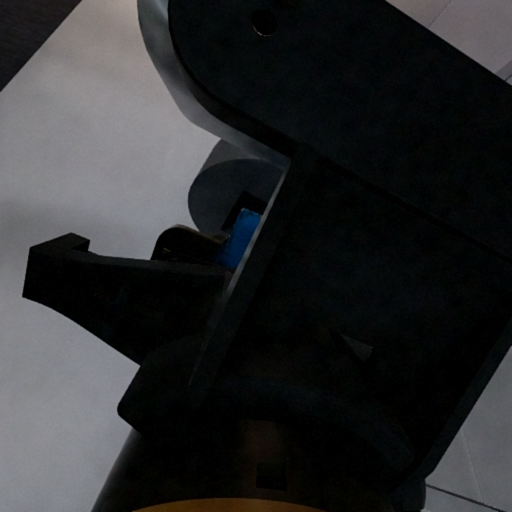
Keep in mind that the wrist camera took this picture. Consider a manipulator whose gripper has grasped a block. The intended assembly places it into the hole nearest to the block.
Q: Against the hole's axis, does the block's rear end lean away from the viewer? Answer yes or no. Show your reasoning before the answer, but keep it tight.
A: If it were straight, the block would be seen about 53° from end-on
It's seen about 57° from end-on
Its rear end leans 57 - 53 = 4° away from the viewer, so its leading end points toward the viewer
Final answer: yes
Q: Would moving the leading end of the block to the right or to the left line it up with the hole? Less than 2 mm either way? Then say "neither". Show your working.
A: Leading end at (265, 239), hole at (260, 228)
Gap along the axis ≈ 9.7 mm
Pushed straight in, it lands at (267, 229)
Its miss has a component of 7.1 px to the right
Scale that way ≈ 1.31 px/mm
Offset = 7.1 / 1.31 = 5.4 mm
Final answer: left
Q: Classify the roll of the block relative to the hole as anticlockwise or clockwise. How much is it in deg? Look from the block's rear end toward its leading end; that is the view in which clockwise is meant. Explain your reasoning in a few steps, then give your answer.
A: Across its leading end, its midline runs from (233, 225) to (295, 252)
Matched to the hole, that would run from (234, 223) to (293, 253)
So it's rolled about 6° anticlockwise
Final answer: anticlockwise, 6°
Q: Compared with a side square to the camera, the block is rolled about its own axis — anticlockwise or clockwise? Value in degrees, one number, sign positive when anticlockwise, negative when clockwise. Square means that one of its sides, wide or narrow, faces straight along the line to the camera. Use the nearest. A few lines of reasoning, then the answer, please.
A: Across its leading end, its midline runs from (233, 225) to (295, 252)
Square to the camera, that would run from (232, 228) to (297, 249)
So it's rolled about 10° clockwise
Final answer: -10
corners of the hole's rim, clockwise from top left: (243, 190), (308, 226), (274, 256), (219, 229)
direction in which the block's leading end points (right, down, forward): [0.28, -0.83, 0.48]
